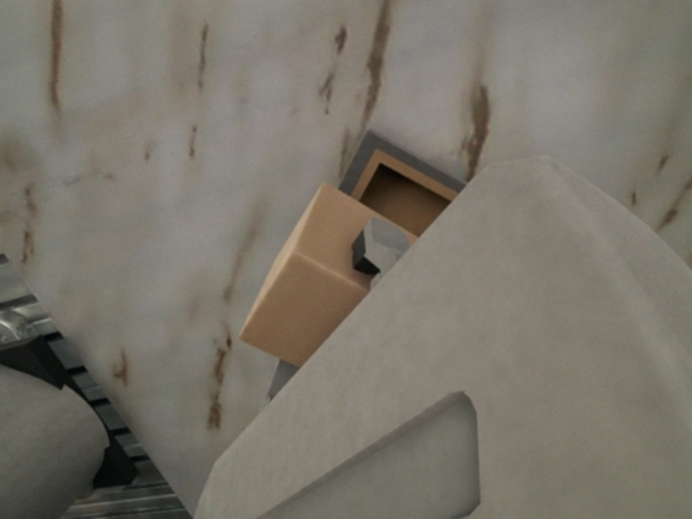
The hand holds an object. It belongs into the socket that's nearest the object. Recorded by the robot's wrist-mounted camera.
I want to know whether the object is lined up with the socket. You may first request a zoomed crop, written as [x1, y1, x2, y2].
[230, 70, 620, 460]
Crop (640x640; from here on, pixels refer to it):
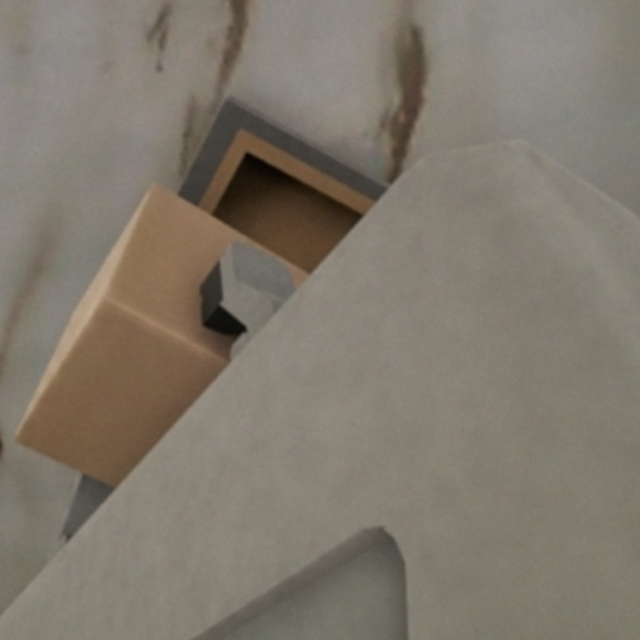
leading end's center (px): [189, 296]
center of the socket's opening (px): [277, 266]
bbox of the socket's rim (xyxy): [167, 150, 397, 366]
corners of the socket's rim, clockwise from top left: [245, 150], [397, 232], [305, 366], [167, 296]
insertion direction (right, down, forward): [0.11, -0.38, 0.92]
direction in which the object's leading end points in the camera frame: [0.13, -0.60, 0.79]
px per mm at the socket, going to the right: 2.7
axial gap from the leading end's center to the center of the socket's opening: 30.3 mm
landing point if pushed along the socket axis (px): [197, 268]
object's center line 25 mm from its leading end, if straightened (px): [180, 327]
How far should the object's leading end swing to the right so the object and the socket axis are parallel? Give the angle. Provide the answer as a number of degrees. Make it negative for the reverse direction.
-1
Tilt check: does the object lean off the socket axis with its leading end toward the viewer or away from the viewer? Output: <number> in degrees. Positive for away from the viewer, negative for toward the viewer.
-15
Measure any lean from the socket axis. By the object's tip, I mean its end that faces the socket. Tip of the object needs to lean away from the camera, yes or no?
Yes
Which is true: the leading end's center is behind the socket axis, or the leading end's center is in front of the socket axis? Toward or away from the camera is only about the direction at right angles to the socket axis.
behind
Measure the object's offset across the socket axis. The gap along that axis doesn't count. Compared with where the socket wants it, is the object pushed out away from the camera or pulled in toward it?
Pushed out
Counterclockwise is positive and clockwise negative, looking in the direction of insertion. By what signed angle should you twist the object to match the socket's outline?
+5°
